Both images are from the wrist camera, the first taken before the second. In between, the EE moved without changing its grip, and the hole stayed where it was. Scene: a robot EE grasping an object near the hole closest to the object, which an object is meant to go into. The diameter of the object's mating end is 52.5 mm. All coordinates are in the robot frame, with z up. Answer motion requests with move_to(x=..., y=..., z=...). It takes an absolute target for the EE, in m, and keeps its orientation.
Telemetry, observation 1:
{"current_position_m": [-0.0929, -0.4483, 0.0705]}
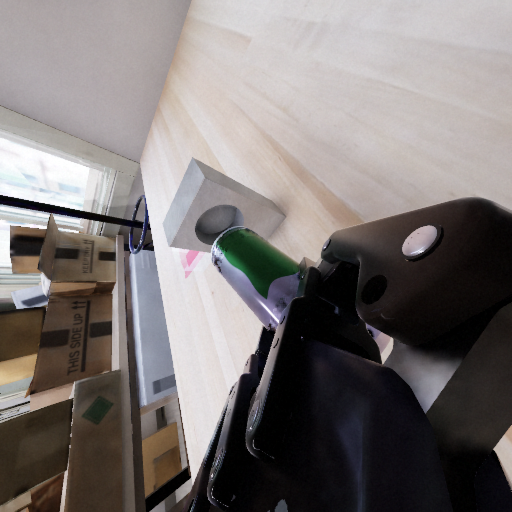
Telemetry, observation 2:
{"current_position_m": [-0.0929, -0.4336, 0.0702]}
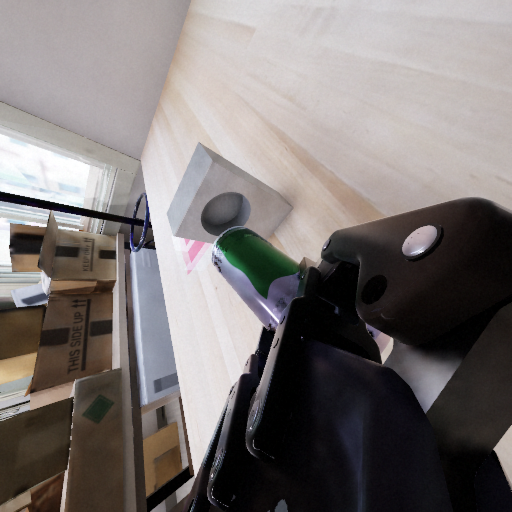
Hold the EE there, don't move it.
move_to(x=-0.0929, y=-0.4336, z=0.0702)
